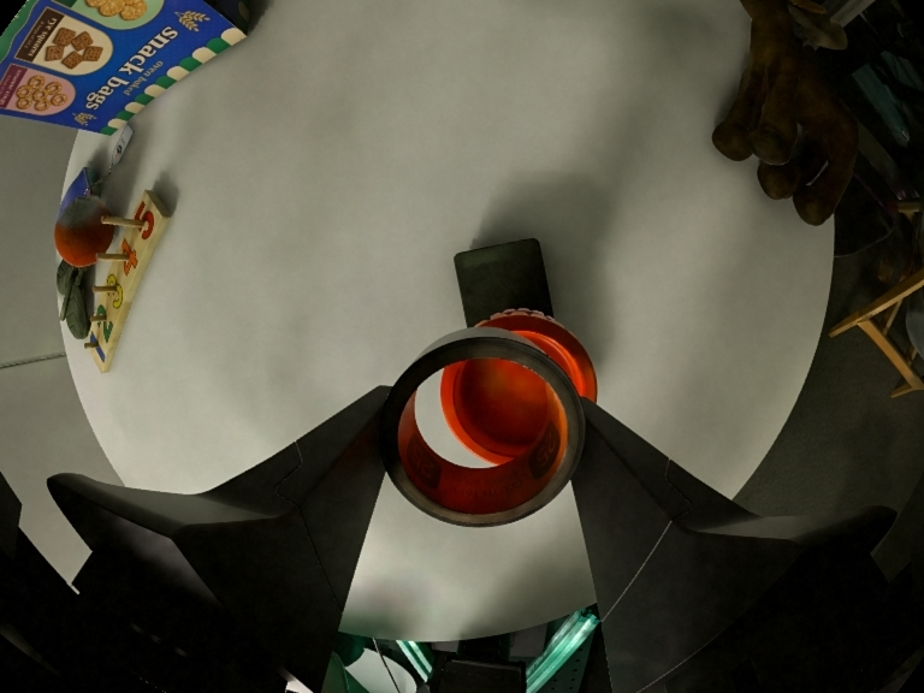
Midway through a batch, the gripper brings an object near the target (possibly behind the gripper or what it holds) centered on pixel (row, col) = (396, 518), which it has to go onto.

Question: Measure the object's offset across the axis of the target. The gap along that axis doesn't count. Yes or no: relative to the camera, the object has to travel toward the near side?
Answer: Yes

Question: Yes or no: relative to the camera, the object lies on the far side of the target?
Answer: Yes

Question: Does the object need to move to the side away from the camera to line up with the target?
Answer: No

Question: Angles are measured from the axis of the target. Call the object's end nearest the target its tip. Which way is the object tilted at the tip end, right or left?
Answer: Left

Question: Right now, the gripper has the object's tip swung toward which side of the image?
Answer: Left

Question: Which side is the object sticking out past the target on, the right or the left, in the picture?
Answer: left
